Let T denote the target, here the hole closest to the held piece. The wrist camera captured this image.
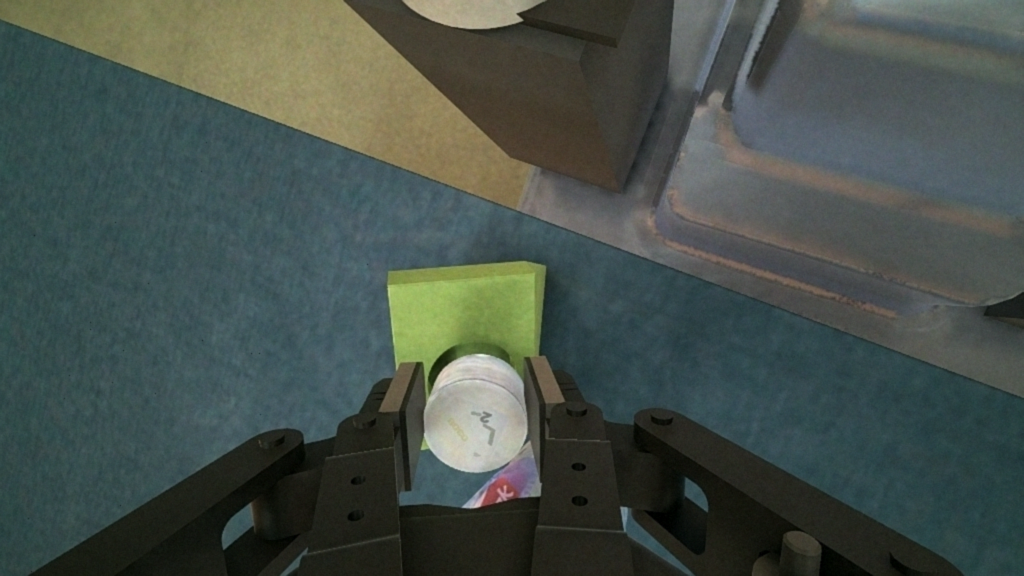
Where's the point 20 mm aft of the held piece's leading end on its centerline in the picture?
(475, 425)
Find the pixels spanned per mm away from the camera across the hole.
2.3
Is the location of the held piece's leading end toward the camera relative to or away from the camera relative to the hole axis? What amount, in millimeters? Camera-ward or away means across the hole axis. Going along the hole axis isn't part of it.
Toward, 1.6 mm
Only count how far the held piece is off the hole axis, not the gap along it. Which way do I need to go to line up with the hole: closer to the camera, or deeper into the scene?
Deeper into the scene.
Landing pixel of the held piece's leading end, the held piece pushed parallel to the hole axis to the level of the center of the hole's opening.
(474, 377)
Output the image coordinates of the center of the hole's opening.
(473, 381)
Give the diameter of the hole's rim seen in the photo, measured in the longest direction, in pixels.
91 px
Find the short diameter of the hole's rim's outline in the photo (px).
78 px
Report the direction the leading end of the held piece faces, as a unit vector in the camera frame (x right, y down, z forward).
[0.00, -0.24, 0.97]
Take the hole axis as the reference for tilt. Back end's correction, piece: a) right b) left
a
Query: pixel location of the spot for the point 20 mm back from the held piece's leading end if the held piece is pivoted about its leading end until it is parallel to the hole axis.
(489, 430)
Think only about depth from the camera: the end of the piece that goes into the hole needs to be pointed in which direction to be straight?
Toward the camera
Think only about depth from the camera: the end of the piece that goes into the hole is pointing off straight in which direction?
Away from the camera
